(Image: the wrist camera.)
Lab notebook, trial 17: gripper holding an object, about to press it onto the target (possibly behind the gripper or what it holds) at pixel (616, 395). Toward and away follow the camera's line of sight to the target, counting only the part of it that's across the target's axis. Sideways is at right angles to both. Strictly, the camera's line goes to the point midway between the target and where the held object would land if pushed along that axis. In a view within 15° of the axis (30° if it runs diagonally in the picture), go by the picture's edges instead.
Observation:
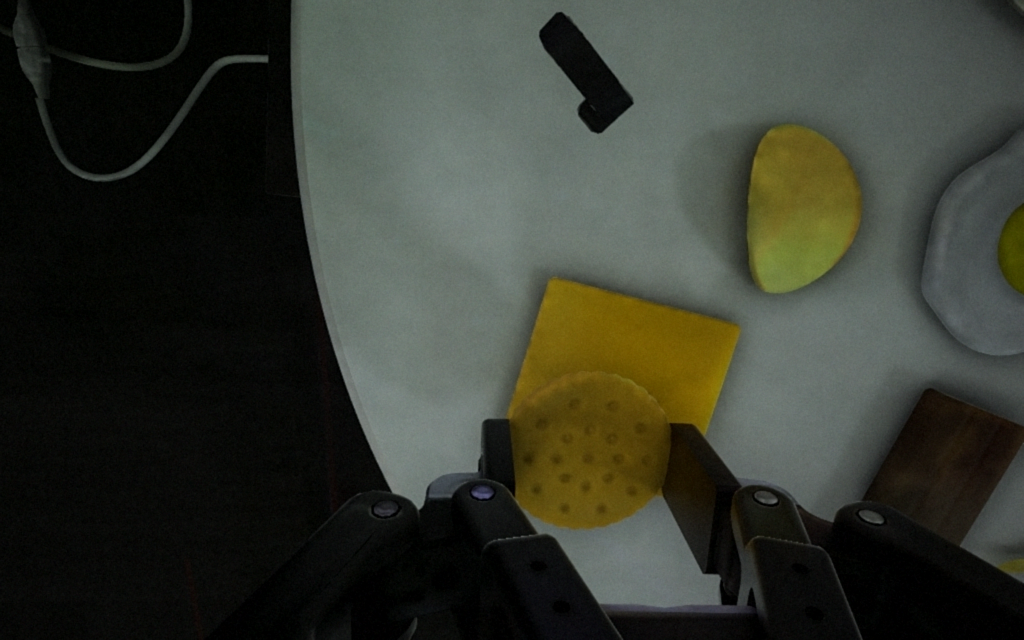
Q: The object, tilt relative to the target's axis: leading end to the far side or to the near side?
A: near side
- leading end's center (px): (584, 449)
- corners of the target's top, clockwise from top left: (545, 274), (745, 325), (681, 505), (493, 461)
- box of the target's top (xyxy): [493, 274, 745, 505]
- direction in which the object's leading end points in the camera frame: [-0.04, -0.35, 0.94]
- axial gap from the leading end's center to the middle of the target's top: 31.1 mm
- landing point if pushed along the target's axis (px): (572, 408)
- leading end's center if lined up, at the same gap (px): (636, 434)
